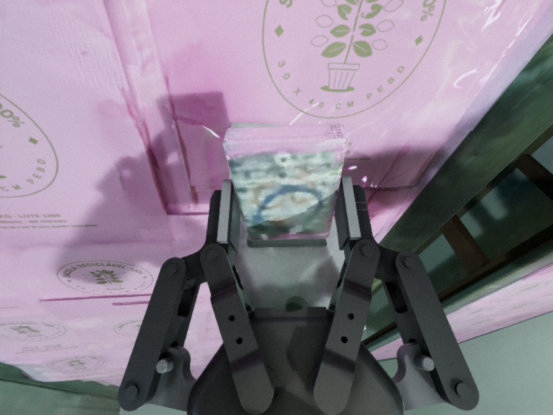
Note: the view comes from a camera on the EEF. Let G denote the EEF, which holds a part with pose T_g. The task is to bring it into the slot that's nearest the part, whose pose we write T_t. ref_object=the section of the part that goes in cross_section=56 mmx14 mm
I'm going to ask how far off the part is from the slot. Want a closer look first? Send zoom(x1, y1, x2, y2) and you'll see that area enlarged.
zoom(220, 110, 410, 300)
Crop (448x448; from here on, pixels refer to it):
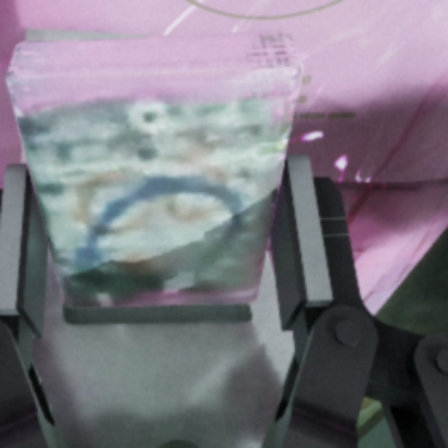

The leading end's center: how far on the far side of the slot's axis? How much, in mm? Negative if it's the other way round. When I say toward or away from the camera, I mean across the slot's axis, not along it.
1.4

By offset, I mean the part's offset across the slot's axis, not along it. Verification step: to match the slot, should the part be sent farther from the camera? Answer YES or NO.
NO

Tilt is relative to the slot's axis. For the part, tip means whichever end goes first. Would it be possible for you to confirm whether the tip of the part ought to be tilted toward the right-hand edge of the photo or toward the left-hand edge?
It ought to be tilted toward the left-hand edge.

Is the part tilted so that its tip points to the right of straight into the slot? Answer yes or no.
yes

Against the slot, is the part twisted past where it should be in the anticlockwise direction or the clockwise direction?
clockwise

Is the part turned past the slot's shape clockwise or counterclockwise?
clockwise

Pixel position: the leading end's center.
(159, 289)

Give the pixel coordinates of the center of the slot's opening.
(158, 302)

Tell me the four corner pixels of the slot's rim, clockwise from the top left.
(62, 282), (243, 281), (254, 321), (63, 324)

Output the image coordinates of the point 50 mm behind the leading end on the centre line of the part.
(156, 167)

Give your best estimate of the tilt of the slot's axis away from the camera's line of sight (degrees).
34°

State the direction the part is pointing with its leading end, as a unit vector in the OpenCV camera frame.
[0.05, 0.64, 0.77]

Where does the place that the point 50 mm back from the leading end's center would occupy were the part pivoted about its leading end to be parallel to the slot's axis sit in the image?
(194, 168)

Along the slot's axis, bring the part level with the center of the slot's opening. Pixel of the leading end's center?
(157, 297)
